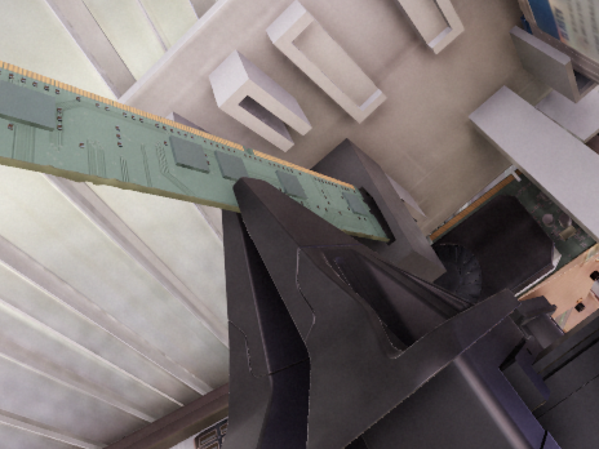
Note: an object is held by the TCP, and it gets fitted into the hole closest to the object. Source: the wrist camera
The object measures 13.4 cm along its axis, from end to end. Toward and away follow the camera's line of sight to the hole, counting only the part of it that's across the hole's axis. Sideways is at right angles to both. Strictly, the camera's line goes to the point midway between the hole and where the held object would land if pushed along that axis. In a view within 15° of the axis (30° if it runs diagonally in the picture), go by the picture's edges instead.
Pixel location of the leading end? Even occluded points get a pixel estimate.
(371, 212)

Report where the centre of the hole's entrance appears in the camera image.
(374, 214)

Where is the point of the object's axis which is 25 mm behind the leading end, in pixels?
(334, 201)

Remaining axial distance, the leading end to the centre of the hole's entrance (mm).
2.2 mm

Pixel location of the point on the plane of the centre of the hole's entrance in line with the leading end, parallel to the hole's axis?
(374, 214)

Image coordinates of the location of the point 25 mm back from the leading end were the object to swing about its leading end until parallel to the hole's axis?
(338, 190)

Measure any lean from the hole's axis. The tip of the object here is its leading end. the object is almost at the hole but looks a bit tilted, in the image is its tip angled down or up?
its tip is angled up.

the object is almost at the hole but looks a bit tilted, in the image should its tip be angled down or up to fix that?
its tip should be angled down.

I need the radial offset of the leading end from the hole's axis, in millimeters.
0.2
